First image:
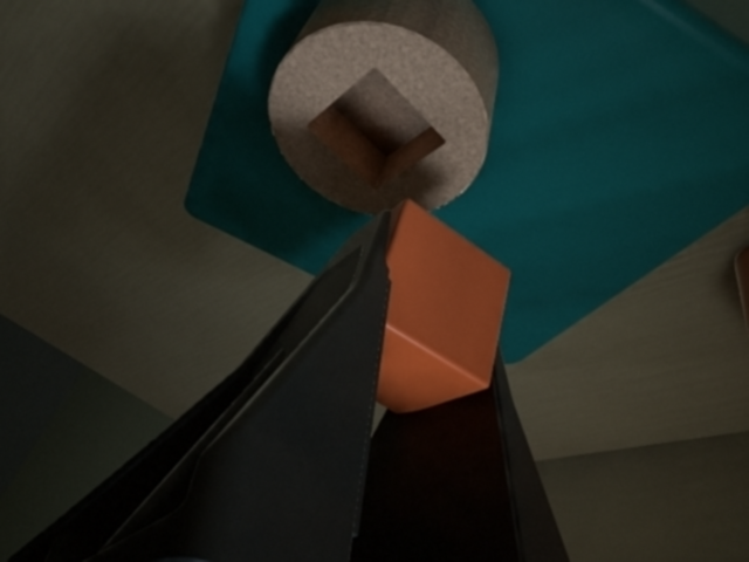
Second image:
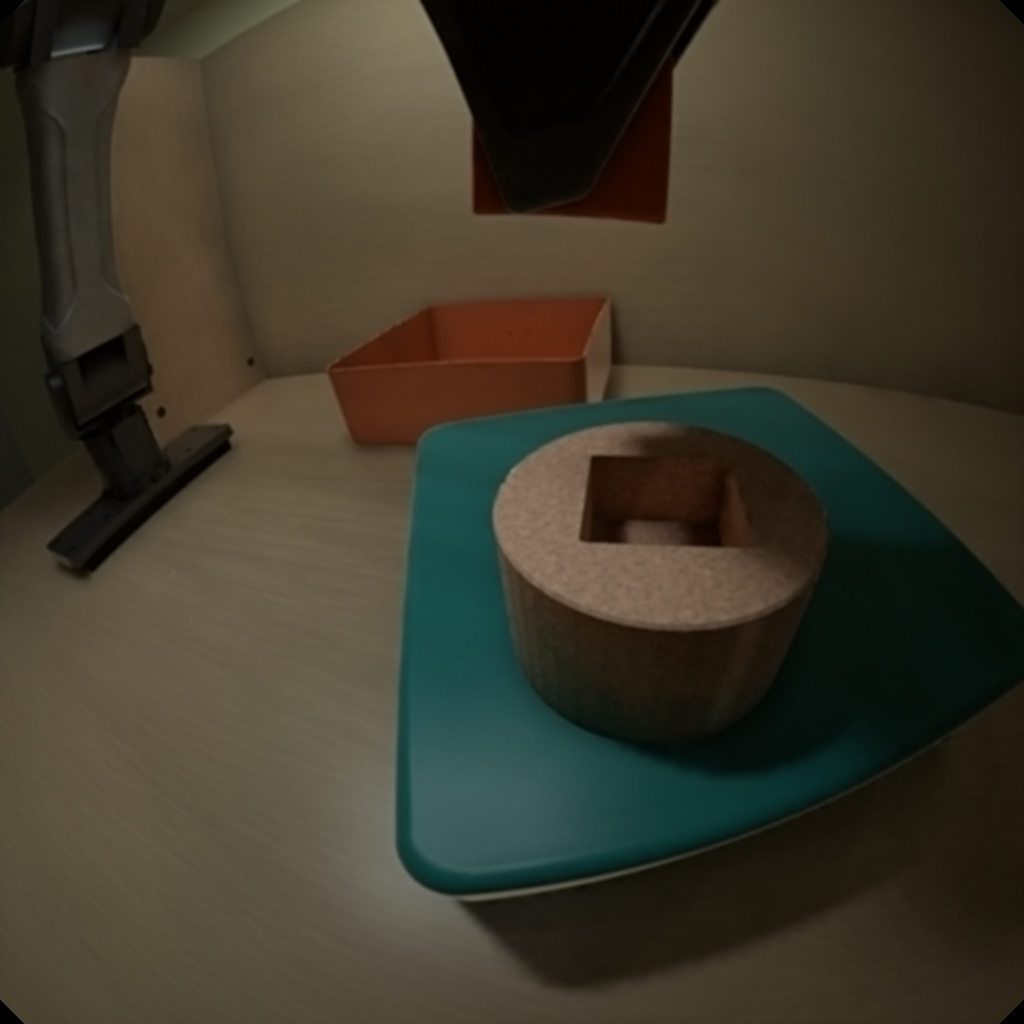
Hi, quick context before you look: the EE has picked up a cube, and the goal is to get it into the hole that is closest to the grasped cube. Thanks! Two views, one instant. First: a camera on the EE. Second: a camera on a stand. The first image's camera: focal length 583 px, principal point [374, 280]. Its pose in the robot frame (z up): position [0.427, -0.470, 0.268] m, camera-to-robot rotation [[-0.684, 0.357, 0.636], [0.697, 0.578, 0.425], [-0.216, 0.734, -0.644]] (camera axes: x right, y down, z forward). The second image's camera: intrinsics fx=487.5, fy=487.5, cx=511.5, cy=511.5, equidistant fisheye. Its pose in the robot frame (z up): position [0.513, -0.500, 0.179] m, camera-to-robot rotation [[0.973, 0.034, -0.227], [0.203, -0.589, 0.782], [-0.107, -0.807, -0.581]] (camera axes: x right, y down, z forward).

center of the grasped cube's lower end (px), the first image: [420, 261]
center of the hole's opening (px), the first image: [375, 133]
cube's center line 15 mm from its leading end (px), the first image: [404, 314]
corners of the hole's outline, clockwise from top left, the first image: [305, 125], [375, 65], [447, 142], [375, 190]
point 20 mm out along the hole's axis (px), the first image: [359, 175]
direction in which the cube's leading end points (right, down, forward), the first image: [0.28, -0.78, 0.56]
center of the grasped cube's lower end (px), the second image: [564, 215]
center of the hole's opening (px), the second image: [663, 495]
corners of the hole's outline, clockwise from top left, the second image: [590, 454], [727, 459], [754, 548], [578, 542]
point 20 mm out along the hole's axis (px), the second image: [669, 399]
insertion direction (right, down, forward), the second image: [0.11, 0.81, 0.58]
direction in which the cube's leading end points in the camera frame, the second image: [-0.01, 0.81, 0.59]
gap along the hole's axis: 50.9 mm
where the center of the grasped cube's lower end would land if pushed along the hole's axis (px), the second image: [580, 458]
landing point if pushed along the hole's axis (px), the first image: [449, 134]
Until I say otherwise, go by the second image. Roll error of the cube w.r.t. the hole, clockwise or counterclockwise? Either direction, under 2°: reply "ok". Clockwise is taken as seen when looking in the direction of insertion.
counterclockwise
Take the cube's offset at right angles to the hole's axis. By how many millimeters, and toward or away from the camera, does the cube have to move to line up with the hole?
13.7 mm toward the camera.
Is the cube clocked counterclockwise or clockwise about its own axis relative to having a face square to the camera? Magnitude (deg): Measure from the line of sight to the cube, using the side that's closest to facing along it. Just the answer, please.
3.5° counterclockwise
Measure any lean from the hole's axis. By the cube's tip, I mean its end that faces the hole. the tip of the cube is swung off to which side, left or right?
left
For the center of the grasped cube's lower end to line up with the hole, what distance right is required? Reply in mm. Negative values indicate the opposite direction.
17.4
